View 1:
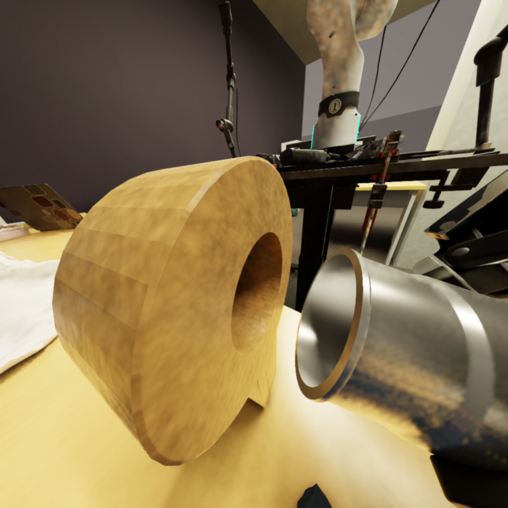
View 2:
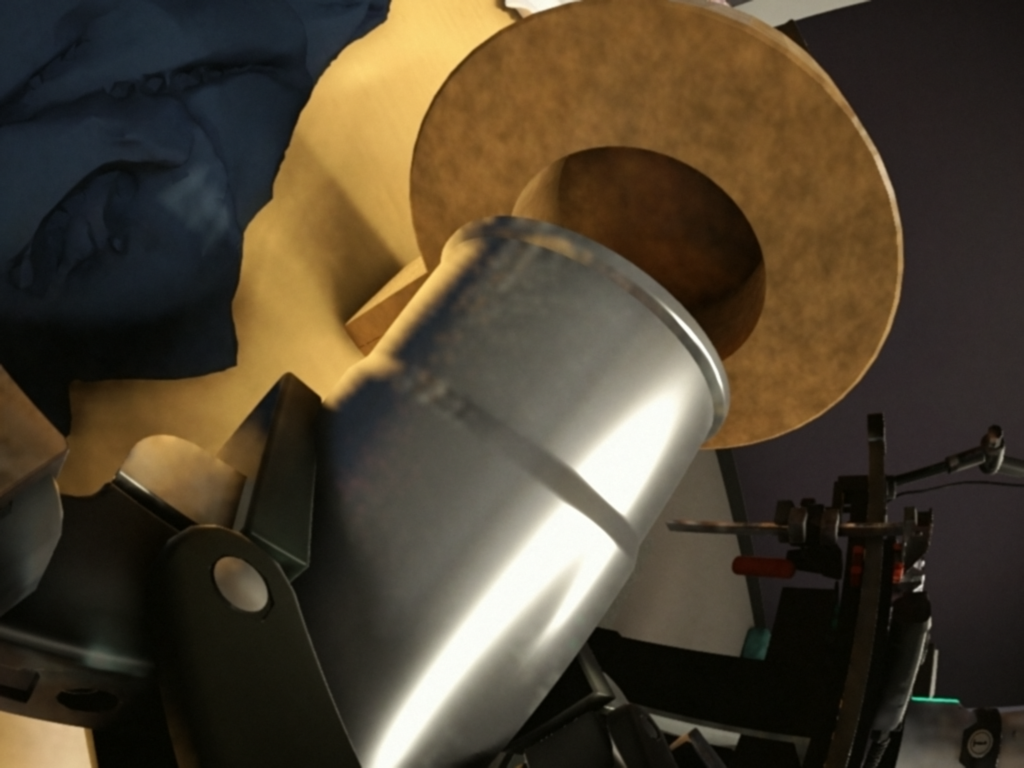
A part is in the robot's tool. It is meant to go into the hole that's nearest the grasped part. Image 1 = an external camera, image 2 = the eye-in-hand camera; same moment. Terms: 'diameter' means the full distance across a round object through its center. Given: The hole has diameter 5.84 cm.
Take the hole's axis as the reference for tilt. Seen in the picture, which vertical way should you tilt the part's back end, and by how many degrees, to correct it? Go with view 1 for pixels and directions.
Up, 6°
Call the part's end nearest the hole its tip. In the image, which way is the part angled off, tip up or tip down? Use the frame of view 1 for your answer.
Tip up
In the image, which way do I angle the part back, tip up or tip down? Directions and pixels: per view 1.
Tip down
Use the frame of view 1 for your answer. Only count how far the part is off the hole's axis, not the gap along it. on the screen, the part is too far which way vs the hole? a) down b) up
a
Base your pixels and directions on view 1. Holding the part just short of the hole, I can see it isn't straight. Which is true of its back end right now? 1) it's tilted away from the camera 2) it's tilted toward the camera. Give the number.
1
